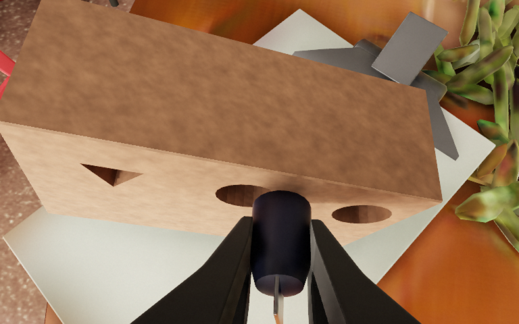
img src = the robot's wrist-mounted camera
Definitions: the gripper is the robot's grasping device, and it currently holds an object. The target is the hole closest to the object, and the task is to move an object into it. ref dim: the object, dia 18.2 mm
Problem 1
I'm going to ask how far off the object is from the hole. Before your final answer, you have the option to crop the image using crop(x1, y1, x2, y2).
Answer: crop(170, 94, 400, 324)
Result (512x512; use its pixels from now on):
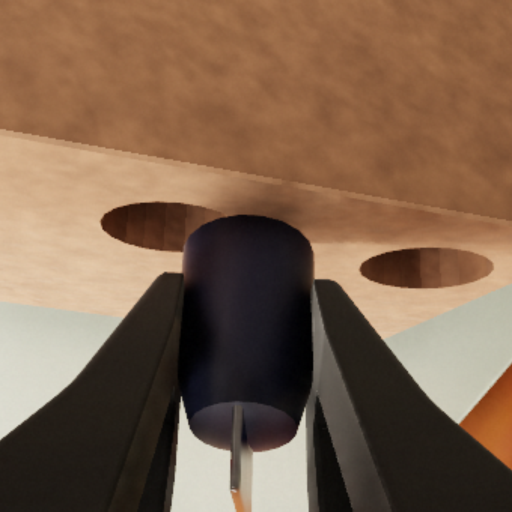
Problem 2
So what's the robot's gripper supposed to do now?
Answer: Tilt the object's back end 19° farther from the camera, pivoting on its leading end. Move the object 11.1 mm left. Then slide it straight in.
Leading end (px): (248, 256)
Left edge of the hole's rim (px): (100, 224)
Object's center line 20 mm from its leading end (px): (244, 384)
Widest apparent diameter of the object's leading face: 131 px
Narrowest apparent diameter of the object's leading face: 79 px
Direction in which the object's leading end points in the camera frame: [0.06, -0.72, 0.70]
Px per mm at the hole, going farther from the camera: 2.5
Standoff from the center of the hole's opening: 3.8 mm
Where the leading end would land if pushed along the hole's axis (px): (248, 231)
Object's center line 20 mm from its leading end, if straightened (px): (243, 402)
